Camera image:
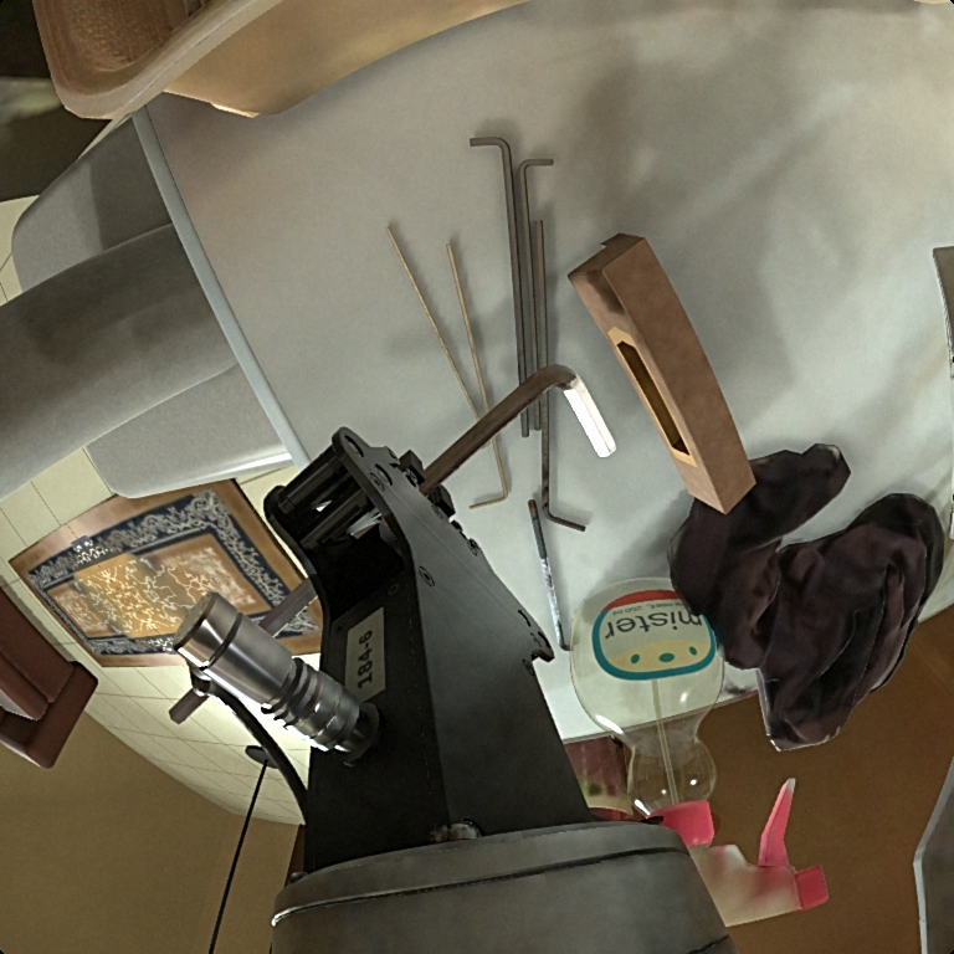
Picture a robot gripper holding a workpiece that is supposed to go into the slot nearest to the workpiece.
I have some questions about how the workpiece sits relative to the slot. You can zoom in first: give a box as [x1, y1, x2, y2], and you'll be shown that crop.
[390, 200, 760, 570]
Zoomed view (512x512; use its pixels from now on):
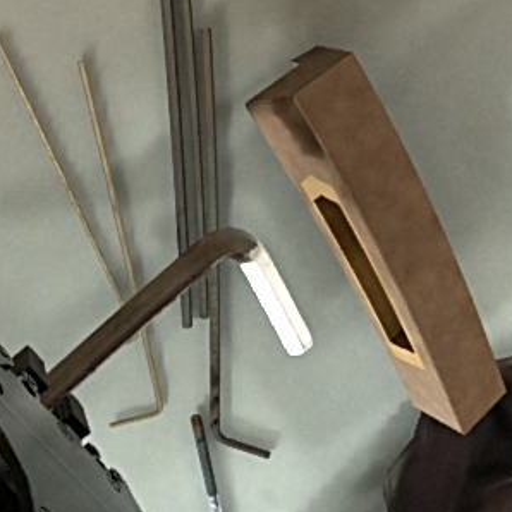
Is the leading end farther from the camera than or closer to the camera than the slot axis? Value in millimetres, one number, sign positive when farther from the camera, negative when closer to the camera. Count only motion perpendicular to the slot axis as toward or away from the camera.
+21.5
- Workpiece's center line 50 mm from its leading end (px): (157, 385)
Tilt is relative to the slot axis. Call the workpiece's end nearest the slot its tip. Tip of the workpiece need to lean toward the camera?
Yes
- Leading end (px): (279, 274)
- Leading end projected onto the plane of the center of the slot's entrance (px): (308, 249)
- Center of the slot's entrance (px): (366, 276)
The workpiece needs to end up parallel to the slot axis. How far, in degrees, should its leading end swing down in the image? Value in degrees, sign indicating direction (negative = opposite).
+2
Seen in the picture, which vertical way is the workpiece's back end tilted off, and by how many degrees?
Down, 2°
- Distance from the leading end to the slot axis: 27.1 mm
